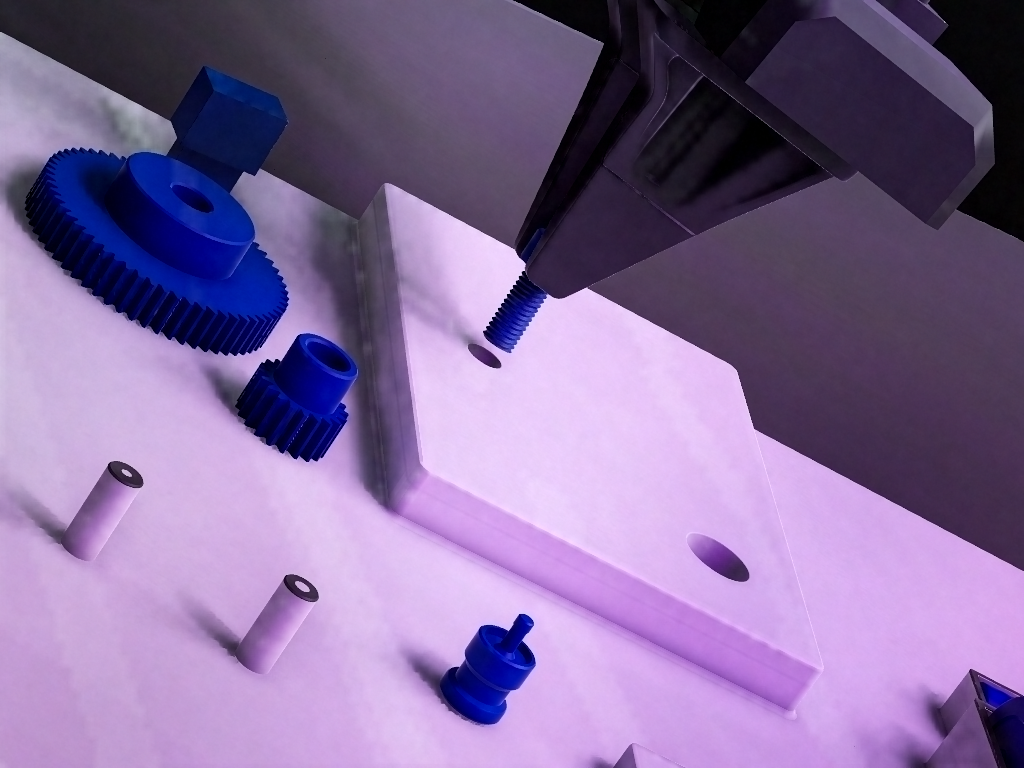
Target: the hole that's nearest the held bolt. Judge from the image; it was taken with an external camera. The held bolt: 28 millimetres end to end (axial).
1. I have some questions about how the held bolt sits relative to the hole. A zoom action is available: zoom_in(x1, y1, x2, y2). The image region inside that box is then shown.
zoom_in(440, 260, 580, 400)
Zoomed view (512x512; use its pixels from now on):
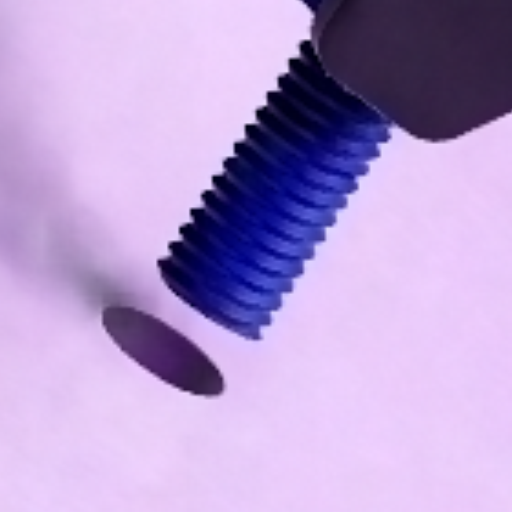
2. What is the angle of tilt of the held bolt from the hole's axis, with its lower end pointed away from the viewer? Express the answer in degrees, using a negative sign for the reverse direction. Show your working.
If it were straight, the held bolt would be seen about 70° from end-on
It's seen about 77° from end-on
Its upper end leans 77 - 70 = 7° away from the viewer, so its lower end points toward the viewer
Answer: -7
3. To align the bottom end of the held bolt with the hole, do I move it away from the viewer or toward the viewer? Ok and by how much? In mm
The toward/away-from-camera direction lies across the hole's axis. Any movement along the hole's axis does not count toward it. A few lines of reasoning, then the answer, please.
Lower end at [206, 303], hole at [163, 349]
Gap along the axis ≈ 4.0 mm
Pushed straight in, it lands at [173, 353]
Its miss has a component of 2.4 px away from the viewer
Scale that way ≈ 5.48 px/mm
Offset = 2.4 / 5.48 = 0.4 mm
Answer: 0.4 mm toward
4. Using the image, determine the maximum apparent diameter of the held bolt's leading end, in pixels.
130
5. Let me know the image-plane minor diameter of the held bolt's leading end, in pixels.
29
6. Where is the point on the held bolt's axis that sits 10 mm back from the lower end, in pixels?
[292, 175]
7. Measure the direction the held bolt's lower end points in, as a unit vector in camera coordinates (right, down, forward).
[-0.54, 0.81, 0.22]
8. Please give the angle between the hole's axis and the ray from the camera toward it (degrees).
70
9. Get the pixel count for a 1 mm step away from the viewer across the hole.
5.5
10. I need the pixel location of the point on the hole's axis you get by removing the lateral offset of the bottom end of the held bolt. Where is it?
[197, 300]
